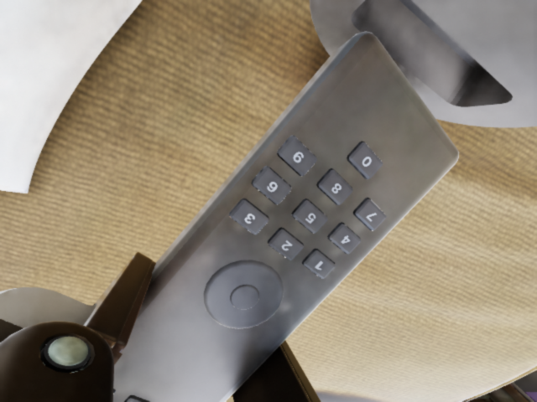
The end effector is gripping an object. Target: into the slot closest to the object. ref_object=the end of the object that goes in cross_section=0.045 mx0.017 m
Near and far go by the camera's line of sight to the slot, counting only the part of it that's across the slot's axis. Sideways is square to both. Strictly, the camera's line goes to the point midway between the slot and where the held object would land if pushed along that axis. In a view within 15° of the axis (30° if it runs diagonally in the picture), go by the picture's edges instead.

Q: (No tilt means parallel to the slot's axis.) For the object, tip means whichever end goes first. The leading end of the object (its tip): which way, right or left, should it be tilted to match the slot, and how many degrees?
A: Left, 10°
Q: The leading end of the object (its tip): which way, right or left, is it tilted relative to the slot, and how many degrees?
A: Right, 10°
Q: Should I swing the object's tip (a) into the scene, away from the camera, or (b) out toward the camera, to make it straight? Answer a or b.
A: b
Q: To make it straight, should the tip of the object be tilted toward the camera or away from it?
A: The tip should be tilted 9° toward the camera.
